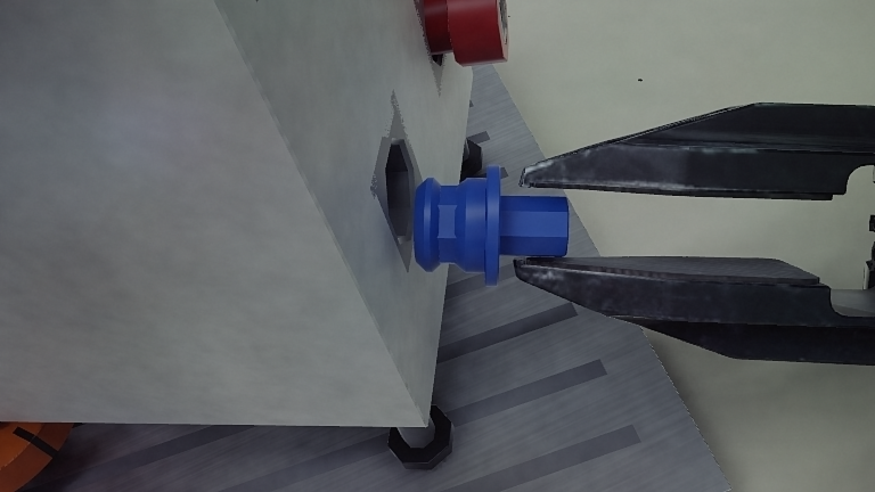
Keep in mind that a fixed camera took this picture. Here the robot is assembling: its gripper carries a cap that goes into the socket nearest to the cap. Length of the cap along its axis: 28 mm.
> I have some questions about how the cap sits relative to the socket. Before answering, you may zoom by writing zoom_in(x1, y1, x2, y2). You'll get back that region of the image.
zoom_in(310, 90, 610, 390)
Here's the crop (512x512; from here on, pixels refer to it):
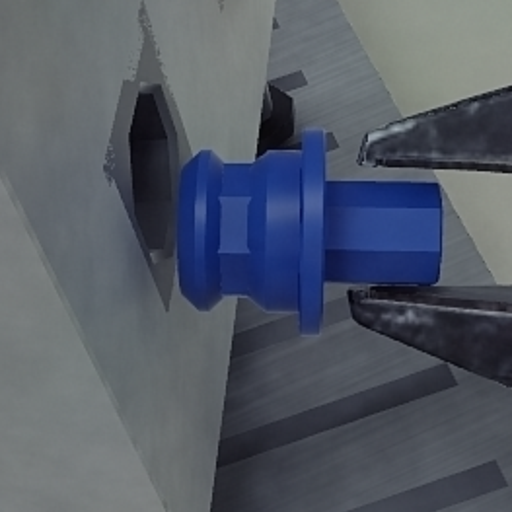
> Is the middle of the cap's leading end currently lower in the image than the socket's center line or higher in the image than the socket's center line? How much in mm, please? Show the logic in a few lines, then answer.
Leading end at [183, 230], socket at [155, 171]
Gap along the axis ≈ 4.9 mm
Pushed straight in, it lands at [141, 232]
Its miss has a component of 60.6 px down in the image
Scale that way ≈ 8.73 px/mm
Offset = 60.6 / 8.73 = 6.9 mm
=> Lower, 6.9 mm
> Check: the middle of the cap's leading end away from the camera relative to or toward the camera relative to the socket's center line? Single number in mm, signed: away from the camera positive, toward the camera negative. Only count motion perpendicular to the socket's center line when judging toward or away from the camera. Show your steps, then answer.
Leading end at [183, 230], socket at [155, 171]
Gap along the axis ≈ 4.9 mm
Pushed straight in, it lands at [141, 232]
Its miss has a component of 17.3 px toward the camera
Scale that way ≈ 2.45 px/mm
Offset = 17.3 / 2.45 = 7.1 mm
=> -7.1
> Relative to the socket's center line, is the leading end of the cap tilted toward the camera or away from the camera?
Toward
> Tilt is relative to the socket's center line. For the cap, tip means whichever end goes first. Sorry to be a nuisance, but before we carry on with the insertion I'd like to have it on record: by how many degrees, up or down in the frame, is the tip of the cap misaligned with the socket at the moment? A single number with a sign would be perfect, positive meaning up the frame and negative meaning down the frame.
+4°
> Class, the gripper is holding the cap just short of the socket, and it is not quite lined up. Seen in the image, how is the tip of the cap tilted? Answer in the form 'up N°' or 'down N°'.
up 4°
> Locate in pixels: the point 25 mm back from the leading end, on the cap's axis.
[409, 234]
